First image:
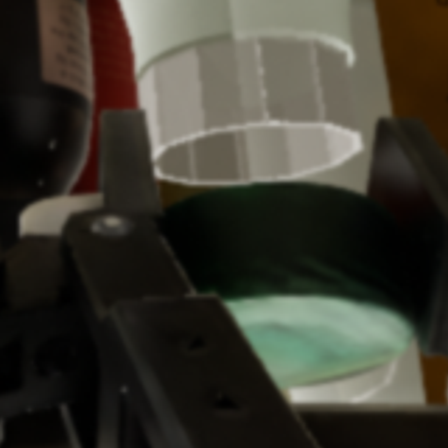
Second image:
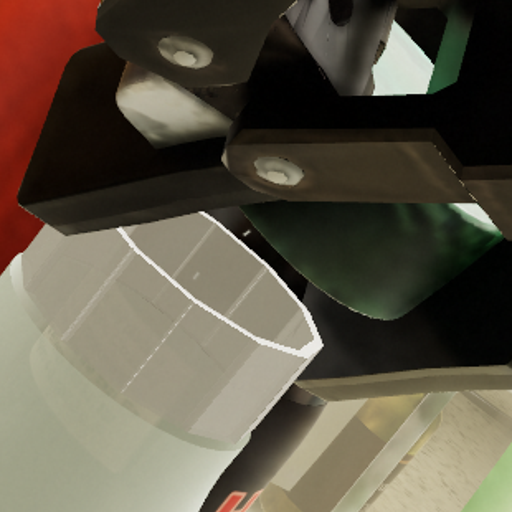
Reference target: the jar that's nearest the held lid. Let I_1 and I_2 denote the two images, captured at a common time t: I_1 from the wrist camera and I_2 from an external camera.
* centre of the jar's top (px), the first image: (253, 156)
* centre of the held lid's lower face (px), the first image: (265, 242)
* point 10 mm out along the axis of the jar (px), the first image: (260, 215)
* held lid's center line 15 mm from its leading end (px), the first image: (274, 333)
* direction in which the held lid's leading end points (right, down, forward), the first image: [-0.01, -0.83, 0.56]
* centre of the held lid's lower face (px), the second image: (293, 177)
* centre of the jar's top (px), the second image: (206, 258)
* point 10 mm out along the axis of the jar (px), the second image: (256, 196)
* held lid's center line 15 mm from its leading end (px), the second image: (387, 100)
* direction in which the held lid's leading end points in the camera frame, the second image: [-0.71, 0.59, 0.38]
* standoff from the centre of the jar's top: 15.1 mm
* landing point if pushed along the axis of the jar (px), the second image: (216, 273)
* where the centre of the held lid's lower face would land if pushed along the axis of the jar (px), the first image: (254, 150)

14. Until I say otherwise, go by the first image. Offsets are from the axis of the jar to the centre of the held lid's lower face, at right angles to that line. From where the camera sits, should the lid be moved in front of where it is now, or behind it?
behind

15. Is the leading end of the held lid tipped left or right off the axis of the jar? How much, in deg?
right, 1°

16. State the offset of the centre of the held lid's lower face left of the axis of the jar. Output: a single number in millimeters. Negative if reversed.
-0.3

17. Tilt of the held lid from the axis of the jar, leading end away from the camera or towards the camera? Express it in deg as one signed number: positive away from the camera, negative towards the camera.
+14

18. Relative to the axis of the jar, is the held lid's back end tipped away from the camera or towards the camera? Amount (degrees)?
towards, 14°

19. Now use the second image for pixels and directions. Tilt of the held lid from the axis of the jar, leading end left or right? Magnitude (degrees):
left, 11°

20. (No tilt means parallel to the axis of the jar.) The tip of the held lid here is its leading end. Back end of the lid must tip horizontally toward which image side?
Left

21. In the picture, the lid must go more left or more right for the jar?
More left

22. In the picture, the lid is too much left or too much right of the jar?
Too much right
